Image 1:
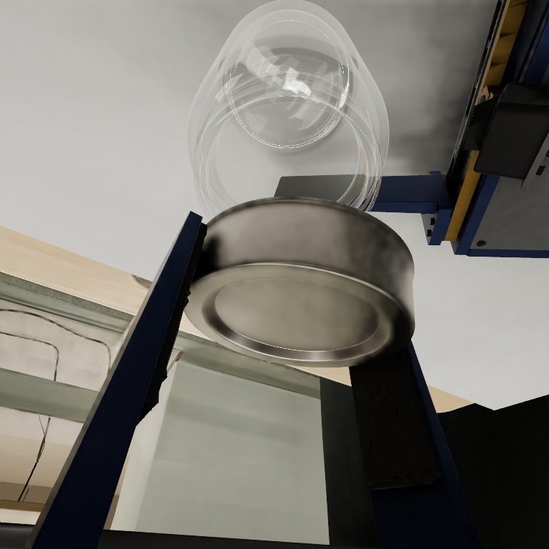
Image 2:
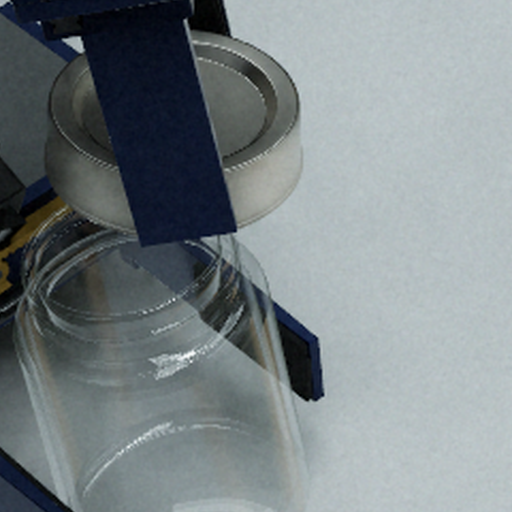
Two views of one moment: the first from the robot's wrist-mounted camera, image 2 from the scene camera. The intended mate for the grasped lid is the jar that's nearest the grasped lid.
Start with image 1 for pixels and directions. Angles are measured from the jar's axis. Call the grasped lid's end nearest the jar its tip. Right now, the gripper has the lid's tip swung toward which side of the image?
Right
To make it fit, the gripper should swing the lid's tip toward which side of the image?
Left
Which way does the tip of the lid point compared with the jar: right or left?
Right
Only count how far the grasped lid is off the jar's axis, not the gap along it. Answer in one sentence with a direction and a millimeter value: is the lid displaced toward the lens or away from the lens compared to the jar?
It is displaced 23.9 mm away from the lens.
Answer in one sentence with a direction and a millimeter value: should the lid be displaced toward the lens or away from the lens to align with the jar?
It should be displaced 23.9 mm toward the lens.
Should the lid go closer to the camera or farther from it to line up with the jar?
Closer
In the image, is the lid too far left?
No
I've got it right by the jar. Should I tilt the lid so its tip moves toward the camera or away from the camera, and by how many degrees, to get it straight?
Tip away from the camera, 8.5°
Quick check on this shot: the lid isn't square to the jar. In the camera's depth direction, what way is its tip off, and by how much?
Toward the camera, 8.5°
